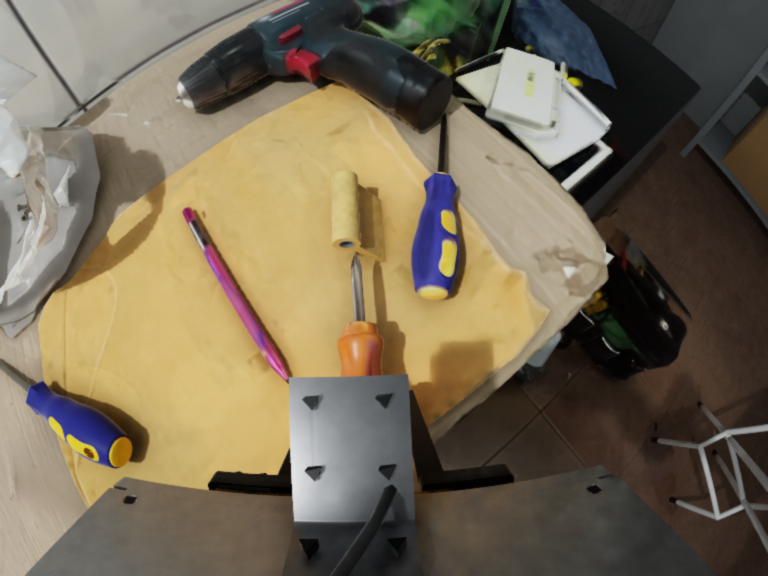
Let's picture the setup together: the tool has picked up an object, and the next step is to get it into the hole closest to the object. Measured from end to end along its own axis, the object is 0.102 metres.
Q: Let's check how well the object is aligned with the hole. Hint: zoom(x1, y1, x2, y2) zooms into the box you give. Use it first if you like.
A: zoom(310, 210, 410, 310)
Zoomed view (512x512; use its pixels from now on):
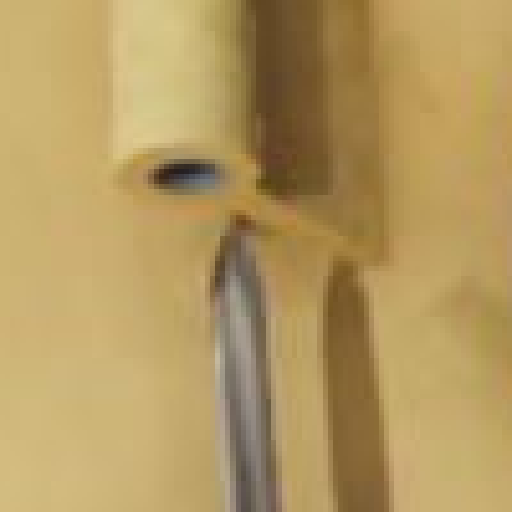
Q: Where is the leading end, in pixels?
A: (233, 225)
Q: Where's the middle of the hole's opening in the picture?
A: (187, 176)
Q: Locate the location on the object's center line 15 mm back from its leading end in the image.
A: (239, 357)
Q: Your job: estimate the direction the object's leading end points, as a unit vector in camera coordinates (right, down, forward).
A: [-0.06, -0.94, 0.35]
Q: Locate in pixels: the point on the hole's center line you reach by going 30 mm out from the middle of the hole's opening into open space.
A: (197, 444)
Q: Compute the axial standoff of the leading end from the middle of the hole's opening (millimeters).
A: 6
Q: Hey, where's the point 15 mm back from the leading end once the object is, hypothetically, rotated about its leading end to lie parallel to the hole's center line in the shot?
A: (240, 358)
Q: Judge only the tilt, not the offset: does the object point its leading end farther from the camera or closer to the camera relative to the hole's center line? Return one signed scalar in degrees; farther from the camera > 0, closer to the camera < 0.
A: 0
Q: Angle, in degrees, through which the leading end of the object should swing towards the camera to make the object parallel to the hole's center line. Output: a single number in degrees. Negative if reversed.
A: 0
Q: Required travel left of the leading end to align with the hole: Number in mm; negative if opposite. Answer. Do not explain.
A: 5
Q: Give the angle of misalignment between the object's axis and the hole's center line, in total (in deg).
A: 1
